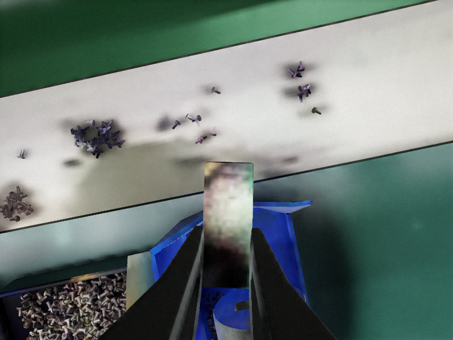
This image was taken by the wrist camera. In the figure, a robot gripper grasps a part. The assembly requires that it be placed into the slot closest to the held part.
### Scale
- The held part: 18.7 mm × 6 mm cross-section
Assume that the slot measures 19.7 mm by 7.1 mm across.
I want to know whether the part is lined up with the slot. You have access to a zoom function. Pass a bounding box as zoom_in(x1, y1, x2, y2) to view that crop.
zoom_in(110, 90, 360, 340)
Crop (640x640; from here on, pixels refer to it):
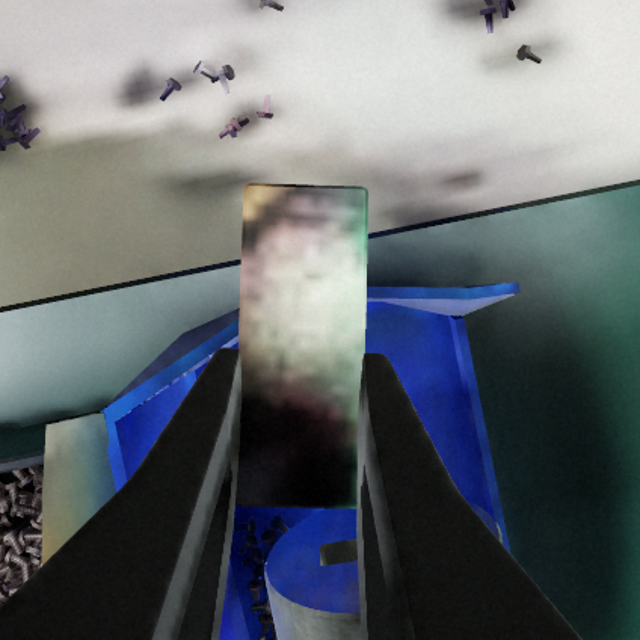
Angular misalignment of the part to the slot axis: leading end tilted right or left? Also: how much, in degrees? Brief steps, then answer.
Leading end at (296, 503)
30 mm back along its center line: (302, 299)
If it were straight, that would be at (258, 307)
The difference has a component of 44.6 px right
At about 6.79 px/mm, that's 44.6 / 6.79 = 6.6 mm
Its back end leans asin(6.6 / 30) = 13° that way, so its leading end points left
=> left, 13 degrees
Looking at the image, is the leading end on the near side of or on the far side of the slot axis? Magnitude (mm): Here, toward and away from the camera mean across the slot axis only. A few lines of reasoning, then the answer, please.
Leading end at (296, 503), slot at (380, 545)
Gap along the axis ≈ 13.1 mm
Pushed straight in, it lands at (313, 586)
Its miss has a component of 26.9 px to the near side
Scale that way ≈ 3.28 px/mm
Offset = 26.9 / 3.28 = 8.2 mm
=> near side, 8.2 mm
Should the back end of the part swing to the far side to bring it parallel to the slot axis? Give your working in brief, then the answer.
If it were straight, the part would be seen about 66° from end-on
It's seen about 77° from end-on
Its back end leans 77 - 66 = 11° to the far side, so its leading end points to the near side
=> no
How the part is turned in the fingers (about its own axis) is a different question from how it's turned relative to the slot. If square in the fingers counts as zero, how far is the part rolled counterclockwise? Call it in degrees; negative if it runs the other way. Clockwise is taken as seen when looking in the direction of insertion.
+2
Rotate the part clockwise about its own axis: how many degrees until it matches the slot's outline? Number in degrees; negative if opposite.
+3
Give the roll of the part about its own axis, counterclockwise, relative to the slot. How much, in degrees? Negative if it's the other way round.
+3
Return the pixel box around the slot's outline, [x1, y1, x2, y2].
[319, 524, 445, 566]
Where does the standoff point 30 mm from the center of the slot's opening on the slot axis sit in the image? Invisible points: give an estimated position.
(346, 363)
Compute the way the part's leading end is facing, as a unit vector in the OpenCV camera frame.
[-0.03, 1.00, -0.08]
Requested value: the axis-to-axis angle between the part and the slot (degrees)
17 degrees
